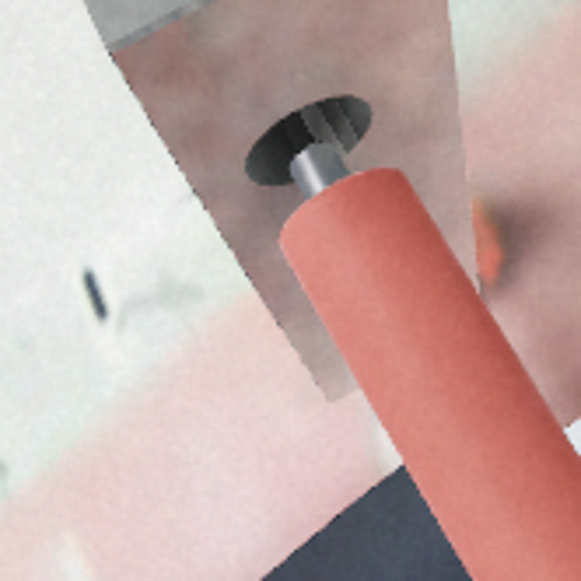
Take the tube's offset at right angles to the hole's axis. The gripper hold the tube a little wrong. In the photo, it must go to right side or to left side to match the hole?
Right side
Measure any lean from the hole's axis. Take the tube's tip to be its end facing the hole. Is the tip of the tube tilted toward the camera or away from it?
toward
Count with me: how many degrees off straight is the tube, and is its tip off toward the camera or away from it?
5 degrees, toward the camera.
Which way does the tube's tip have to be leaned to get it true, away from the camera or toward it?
Away
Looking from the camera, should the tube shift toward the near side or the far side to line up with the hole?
Far side
